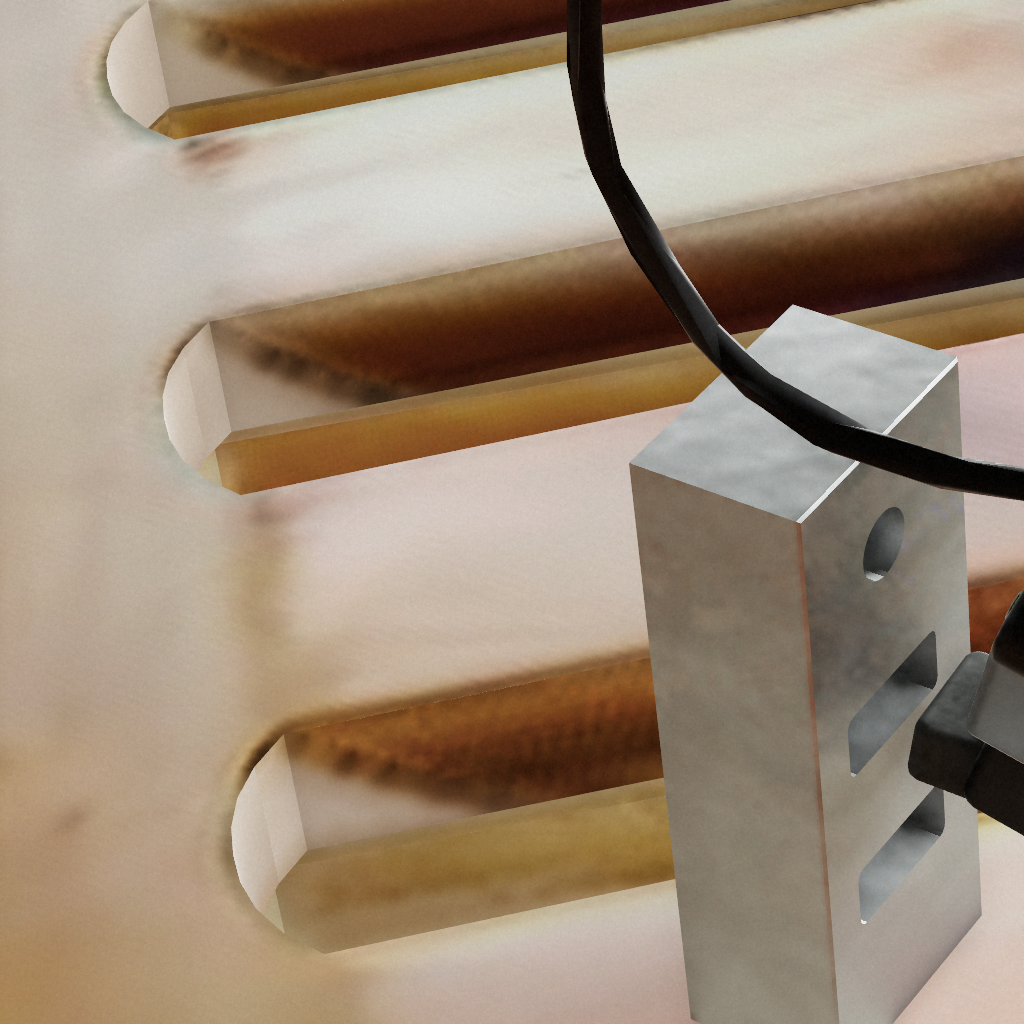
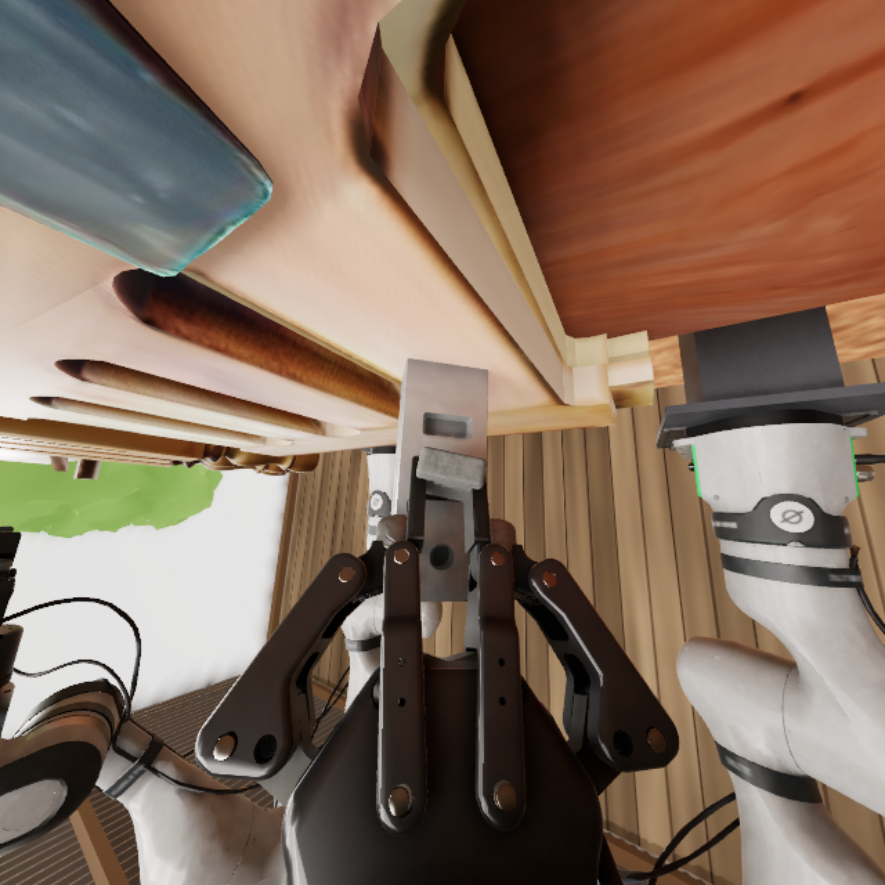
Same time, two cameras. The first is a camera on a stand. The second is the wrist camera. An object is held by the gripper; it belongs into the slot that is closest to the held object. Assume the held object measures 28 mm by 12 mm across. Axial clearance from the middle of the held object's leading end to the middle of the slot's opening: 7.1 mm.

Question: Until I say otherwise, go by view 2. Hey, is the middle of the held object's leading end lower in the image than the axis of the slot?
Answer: no
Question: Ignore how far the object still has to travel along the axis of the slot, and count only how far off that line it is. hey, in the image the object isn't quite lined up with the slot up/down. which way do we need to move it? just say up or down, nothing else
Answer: down
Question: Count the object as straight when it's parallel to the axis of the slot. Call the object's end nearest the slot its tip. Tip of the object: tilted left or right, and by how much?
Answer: Right by 7°
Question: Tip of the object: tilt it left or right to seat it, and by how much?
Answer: Left by 7°
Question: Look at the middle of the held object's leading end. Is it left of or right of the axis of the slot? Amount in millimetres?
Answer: 2.6 mm left
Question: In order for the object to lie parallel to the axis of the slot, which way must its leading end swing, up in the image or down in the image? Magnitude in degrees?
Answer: 8° up
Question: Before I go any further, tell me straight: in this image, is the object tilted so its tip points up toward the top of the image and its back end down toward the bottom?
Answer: No
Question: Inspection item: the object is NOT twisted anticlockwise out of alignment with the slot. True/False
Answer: True
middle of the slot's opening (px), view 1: (893, 703)
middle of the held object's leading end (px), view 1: (936, 710)
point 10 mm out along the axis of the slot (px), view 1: (942, 721)
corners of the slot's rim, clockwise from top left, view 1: (935, 626), (938, 683), (851, 781), (847, 724)
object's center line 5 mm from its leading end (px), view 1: (962, 720)
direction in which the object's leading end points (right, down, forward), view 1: [-0.88, -0.33, 0.33]
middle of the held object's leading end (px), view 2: (443, 486)
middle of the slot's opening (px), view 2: (445, 488)
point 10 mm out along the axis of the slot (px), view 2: (449, 487)
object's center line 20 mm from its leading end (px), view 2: (447, 477)
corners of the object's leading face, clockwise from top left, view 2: (420, 470), (470, 481), (466, 502), (415, 491)
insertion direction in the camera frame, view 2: [-0.22, 0.19, 0.96]
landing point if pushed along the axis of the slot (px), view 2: (440, 487)
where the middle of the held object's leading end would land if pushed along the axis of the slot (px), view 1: (901, 697)
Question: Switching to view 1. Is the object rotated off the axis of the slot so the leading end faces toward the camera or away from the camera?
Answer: toward
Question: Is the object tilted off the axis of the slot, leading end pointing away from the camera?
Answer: no
